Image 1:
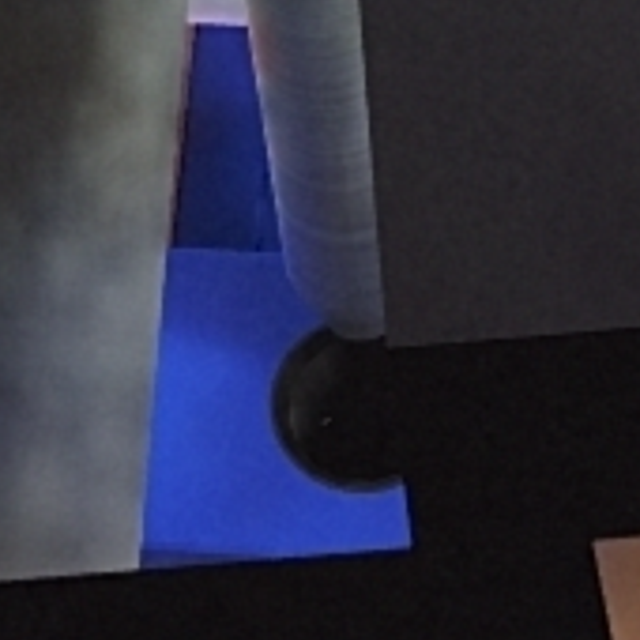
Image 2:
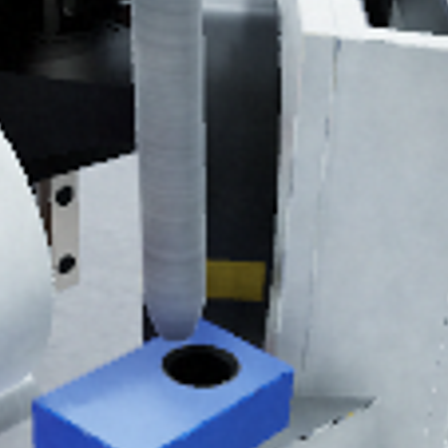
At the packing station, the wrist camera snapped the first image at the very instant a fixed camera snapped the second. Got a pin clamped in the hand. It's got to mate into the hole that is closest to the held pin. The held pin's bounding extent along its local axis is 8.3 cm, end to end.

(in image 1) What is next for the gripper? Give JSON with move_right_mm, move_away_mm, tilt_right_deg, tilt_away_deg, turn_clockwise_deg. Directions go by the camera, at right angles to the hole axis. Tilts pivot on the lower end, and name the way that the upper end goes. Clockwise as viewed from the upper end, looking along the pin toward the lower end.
{"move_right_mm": -0.5, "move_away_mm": -4.0, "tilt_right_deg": 0, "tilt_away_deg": -3, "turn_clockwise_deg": 0}
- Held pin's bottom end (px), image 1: [361, 305]
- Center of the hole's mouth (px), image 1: [363, 403]
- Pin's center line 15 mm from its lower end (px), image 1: [342, 147]
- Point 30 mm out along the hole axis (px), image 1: [328, 112]
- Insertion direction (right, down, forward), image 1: [0.08, 0.63, 0.78]
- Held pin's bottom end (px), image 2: [175, 334]
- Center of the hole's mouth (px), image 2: [201, 365]
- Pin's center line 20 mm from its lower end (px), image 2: [171, 183]
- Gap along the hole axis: 0.0027 m
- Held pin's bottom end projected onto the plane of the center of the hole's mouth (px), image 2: [175, 353]
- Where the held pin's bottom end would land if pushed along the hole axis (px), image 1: [364, 328]
